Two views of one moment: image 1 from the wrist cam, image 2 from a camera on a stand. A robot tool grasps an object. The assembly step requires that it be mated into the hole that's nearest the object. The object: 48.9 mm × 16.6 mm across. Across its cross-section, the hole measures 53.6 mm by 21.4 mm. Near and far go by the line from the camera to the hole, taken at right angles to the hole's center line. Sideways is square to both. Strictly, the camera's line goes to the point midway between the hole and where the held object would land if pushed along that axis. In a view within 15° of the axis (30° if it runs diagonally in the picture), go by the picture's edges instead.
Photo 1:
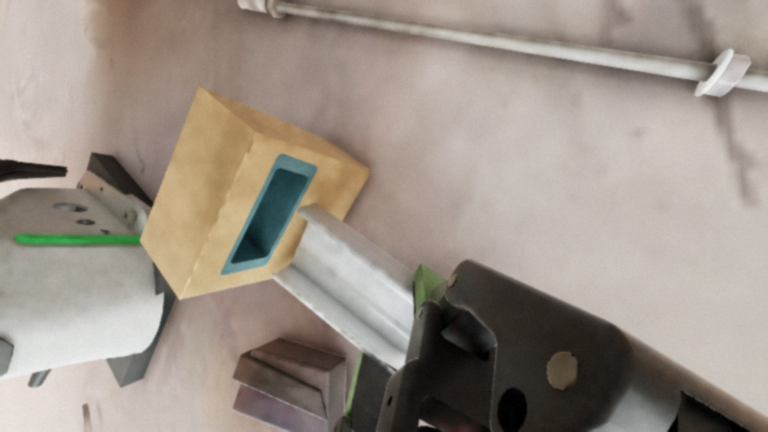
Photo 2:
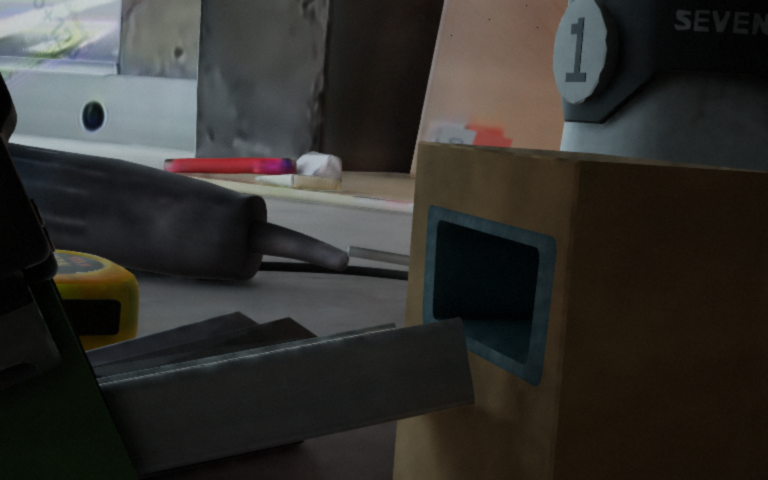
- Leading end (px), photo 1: [293, 239]
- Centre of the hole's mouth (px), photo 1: [271, 218]
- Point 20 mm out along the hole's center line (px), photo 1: [296, 243]
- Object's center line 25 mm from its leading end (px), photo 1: [329, 267]
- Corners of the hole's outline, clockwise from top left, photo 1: [277, 167], [310, 175], [266, 258], [229, 263]
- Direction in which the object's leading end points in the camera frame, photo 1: [-0.81, -0.56, 0.18]
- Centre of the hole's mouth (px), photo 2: [479, 286]
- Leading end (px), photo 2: [430, 360]
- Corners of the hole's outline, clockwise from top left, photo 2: [438, 218], [539, 248], [529, 368], [430, 316]
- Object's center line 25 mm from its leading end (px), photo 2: [312, 383]
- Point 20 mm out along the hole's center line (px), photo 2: [382, 283]
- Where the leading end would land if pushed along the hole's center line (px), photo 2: [454, 360]
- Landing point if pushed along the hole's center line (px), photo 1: [288, 234]

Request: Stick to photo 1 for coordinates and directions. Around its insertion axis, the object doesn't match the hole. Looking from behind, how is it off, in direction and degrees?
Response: Counter-clockwise by 12°

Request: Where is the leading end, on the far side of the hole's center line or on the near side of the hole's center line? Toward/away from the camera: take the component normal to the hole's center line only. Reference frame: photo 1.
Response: Far side

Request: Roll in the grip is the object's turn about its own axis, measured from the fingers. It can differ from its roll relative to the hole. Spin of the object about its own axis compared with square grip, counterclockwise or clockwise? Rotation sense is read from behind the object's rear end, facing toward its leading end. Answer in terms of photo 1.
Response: Counterclockwise

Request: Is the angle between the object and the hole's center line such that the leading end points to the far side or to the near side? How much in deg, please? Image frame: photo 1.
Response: 10° to the near side

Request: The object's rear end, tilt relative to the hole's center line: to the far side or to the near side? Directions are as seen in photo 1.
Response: Far side
